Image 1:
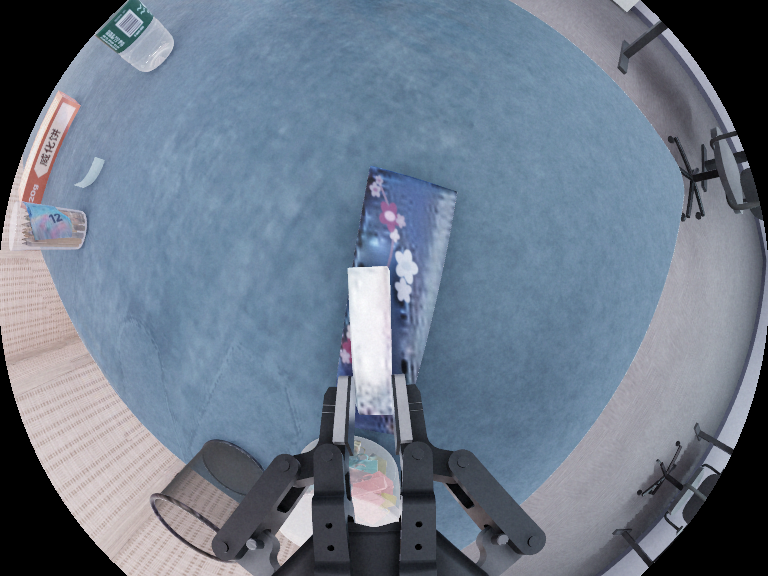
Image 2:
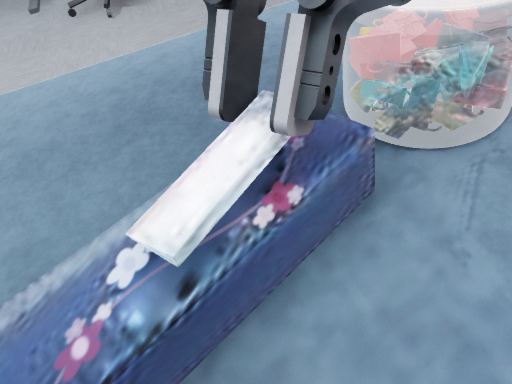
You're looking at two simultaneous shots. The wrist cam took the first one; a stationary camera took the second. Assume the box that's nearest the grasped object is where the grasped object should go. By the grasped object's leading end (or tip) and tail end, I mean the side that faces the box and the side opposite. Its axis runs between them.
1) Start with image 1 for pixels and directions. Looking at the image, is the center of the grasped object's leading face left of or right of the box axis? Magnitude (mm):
left, 8.6 mm

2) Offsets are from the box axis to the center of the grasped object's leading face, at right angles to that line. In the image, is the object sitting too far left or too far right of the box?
Left

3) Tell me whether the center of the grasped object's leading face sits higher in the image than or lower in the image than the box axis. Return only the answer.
lower

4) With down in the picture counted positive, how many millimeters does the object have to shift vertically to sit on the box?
-14.6 mm

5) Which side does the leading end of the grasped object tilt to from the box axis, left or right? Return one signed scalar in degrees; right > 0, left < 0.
-1

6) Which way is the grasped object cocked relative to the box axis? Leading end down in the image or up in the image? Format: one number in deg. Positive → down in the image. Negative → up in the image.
1

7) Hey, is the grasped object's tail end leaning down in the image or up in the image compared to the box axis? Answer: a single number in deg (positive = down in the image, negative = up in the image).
-1
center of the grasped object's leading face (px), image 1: [371, 342]
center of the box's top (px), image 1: [386, 310]
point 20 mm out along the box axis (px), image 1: [387, 317]
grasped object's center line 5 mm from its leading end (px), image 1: [371, 345]
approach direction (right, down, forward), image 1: [-0.01, -0.07, 1.00]
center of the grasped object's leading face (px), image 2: [230, 173]
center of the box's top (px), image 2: [198, 223]
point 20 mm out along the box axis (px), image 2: [183, 185]
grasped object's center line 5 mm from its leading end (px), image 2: [227, 162]
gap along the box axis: 16.3 mm
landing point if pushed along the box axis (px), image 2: [239, 204]
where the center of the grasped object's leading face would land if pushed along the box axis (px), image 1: [372, 335]
